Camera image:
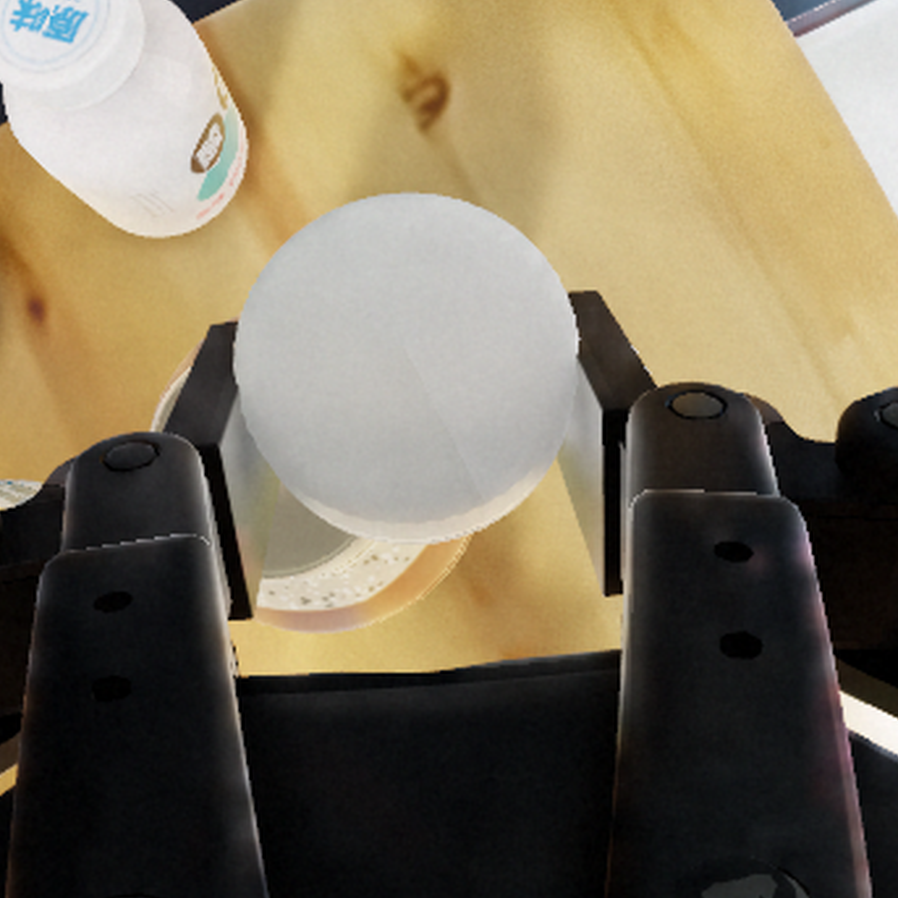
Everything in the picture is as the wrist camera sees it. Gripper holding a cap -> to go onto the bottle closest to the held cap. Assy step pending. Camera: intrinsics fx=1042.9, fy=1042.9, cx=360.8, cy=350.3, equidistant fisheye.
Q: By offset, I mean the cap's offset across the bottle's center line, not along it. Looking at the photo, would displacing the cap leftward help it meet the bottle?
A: Yes

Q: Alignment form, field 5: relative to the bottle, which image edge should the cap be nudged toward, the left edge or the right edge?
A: Left edge

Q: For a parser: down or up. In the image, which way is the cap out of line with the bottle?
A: up

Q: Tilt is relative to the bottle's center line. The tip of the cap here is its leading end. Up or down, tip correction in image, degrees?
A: Up 11°

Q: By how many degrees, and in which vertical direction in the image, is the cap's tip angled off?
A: 11° down

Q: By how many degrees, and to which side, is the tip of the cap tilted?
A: 2° to the right
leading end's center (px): [412, 387]
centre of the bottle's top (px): [267, 460]
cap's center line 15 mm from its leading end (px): [404, 349]
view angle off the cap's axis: 16°
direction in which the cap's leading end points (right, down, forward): [0.10, 0.31, 0.94]

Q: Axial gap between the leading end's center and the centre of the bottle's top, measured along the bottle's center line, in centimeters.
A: Unclear when looking along the axis: roughly 0 to 1.2 cm. A look from the side would help.
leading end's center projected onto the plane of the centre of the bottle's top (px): [412, 390]
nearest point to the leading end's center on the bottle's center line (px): [260, 459]
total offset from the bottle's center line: 2.1 cm
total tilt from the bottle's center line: 12°
